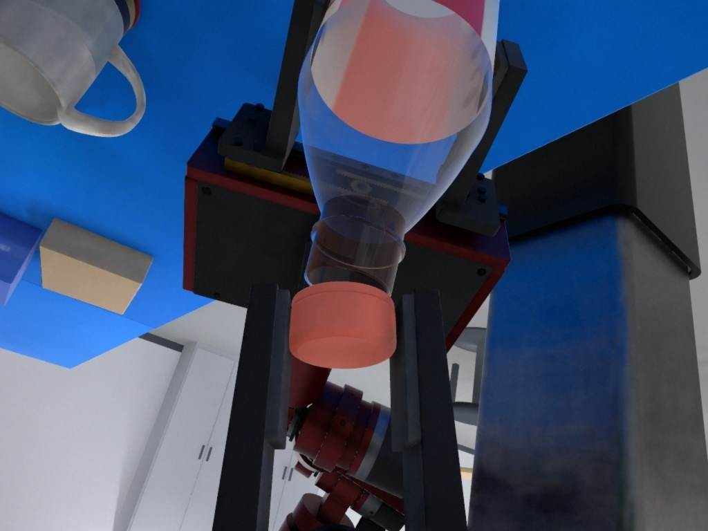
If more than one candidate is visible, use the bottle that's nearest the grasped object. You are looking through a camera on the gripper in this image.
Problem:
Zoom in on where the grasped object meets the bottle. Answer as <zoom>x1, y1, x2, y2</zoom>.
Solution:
<zoom>280, 230, 430, 380</zoom>
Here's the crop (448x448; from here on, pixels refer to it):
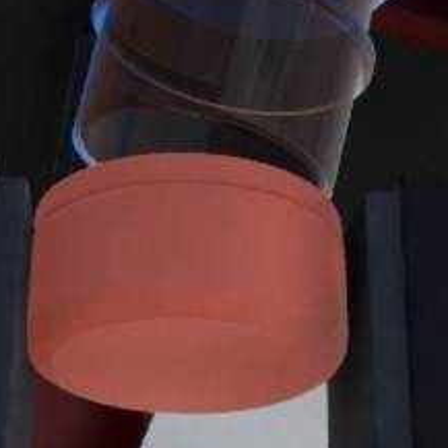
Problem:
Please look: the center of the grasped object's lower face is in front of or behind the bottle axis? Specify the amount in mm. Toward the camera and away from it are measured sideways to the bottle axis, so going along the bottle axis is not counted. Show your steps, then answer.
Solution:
Leading end at (188, 221), bottle at (201, 167)
Gap along the axis ≈ 3.8 mm
Pushed straight on, it lands at (197, 186)
Its miss has a component of 19.0 px away from the viewer
Scale that way ≈ 3.97 px/mm
Offset = 19.0 / 3.97 = 4.8 mm
So: behind, 4.8 mm
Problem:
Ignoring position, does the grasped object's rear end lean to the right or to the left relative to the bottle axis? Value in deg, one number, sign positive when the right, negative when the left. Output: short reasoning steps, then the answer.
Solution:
Leading end at (188, 221)
10 mm back along its center line: (186, 318)
If it were straight, that would be at (164, 319)
The difference has a component of 20.4 px to the right
At about 10.69 px/mm, that's 20.4 / 10.69 = 1.9 mm
Its rear end leans asin(1.9 / 10) = 11° that way, so its leading end points to the left
So: 11
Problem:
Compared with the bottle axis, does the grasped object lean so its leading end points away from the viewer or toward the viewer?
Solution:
away
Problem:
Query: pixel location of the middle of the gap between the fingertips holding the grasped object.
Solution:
(189, 237)
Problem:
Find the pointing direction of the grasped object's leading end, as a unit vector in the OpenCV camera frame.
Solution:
[0.01, -0.86, 0.51]
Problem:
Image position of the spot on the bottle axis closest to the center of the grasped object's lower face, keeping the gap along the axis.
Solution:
(192, 204)
